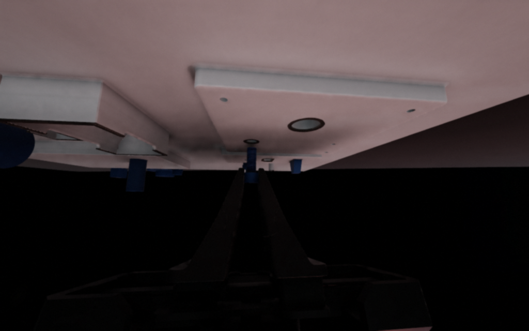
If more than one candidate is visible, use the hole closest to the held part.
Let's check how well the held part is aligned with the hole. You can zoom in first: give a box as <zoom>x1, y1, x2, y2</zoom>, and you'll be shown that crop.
<zoom>220, 110, 320, 210</zoom>
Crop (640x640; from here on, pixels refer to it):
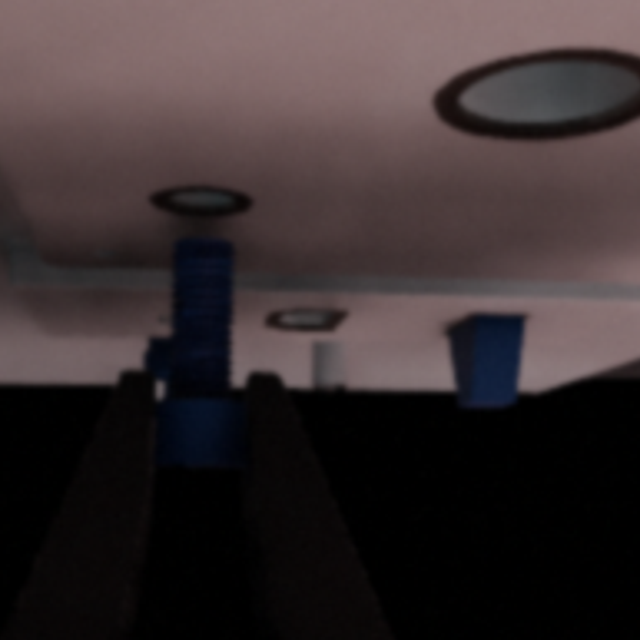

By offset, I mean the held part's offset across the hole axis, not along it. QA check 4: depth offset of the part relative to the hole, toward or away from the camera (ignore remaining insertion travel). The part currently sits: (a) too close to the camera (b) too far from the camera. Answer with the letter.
b

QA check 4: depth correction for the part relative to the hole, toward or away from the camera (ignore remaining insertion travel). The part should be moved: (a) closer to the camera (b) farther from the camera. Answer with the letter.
a
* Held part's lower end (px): x=204, y=244
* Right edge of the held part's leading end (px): x=236, y=245
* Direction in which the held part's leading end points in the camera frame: [0.01, -0.99, 0.12]
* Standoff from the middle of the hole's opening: 4.7 mm
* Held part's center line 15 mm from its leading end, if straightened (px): x=202, y=360
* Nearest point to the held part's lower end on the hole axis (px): x=201, y=238
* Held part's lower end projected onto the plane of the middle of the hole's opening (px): x=204, y=209
